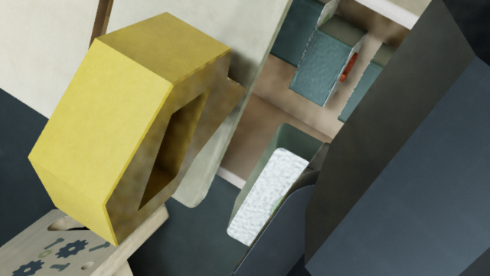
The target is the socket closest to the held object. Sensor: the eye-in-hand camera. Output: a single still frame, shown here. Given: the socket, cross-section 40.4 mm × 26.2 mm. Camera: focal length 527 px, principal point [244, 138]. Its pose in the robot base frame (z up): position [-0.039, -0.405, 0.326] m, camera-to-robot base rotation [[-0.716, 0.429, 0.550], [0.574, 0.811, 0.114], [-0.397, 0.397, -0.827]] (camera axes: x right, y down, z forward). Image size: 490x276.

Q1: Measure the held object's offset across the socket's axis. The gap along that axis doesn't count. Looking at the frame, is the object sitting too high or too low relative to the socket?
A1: Too high

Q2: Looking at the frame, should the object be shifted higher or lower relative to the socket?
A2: Lower

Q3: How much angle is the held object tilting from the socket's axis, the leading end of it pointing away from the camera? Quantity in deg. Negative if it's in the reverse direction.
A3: -13

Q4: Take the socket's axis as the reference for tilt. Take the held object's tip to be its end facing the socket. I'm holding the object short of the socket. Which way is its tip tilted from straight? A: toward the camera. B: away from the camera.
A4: A

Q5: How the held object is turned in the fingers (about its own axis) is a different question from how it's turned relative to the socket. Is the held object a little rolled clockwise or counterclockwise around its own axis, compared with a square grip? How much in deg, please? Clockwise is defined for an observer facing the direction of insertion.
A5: clockwise, 9 deg

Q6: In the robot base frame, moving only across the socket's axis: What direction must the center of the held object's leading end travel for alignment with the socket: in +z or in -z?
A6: +z

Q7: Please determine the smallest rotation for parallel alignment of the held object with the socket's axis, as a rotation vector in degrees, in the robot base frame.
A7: [11, 6, 4]

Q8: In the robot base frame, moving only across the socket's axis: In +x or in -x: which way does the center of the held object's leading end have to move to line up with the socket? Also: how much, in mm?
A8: +x, 1.6 mm

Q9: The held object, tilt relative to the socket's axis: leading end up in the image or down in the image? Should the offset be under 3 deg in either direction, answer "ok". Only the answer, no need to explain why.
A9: down

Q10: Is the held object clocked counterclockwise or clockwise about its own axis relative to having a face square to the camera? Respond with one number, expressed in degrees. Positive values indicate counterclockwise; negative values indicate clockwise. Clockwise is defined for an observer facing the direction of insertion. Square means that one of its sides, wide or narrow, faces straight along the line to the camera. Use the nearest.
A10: 27

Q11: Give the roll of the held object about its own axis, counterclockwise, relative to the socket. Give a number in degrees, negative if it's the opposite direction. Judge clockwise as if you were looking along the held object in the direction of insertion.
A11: -9

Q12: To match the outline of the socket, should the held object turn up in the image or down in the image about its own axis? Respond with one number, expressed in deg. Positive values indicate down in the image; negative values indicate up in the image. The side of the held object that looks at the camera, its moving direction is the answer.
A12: 9

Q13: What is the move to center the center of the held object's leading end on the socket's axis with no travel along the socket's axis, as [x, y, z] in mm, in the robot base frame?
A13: [1.6, 0.9, 7.7]

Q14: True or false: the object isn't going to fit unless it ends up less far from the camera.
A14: True

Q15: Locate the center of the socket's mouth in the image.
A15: [174, 149]

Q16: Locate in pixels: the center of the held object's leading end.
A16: [253, 175]

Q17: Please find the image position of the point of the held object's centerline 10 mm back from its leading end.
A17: [280, 189]

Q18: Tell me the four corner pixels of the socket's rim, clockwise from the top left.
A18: [171, 114], [211, 86], [176, 176], [136, 212]

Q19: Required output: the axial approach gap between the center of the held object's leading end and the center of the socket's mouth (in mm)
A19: 26.3 mm

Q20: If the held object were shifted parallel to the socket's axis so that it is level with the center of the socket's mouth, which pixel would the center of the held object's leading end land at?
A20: [187, 135]

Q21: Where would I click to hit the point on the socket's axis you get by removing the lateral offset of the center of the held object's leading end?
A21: [242, 190]
